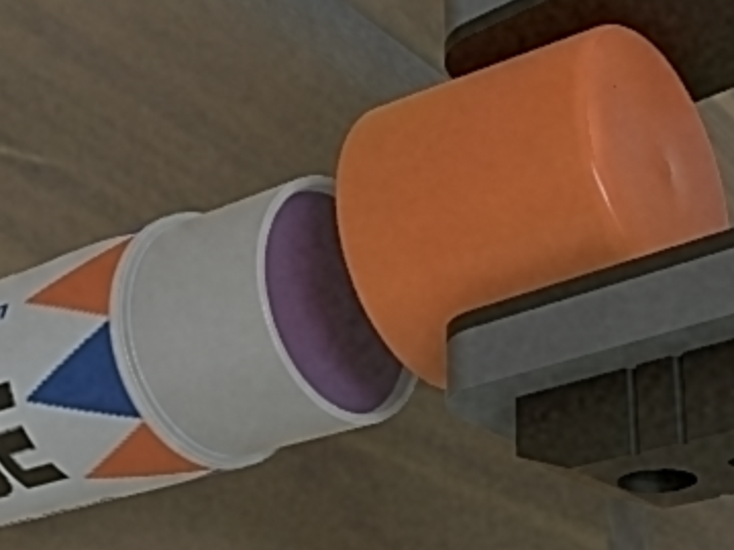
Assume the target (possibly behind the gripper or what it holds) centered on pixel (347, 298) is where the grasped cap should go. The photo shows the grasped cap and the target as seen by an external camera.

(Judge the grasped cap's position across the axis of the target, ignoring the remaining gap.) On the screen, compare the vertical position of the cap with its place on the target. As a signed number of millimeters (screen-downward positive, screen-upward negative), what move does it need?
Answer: +2.2 mm
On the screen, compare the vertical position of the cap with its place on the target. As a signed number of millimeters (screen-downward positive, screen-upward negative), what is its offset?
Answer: -2.2 mm
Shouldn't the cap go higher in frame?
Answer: No
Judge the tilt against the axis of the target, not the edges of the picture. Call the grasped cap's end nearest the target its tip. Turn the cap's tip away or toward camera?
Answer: away
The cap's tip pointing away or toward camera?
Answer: toward
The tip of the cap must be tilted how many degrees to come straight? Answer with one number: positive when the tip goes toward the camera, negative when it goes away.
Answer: -2°
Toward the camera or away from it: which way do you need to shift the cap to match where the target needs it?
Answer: Away
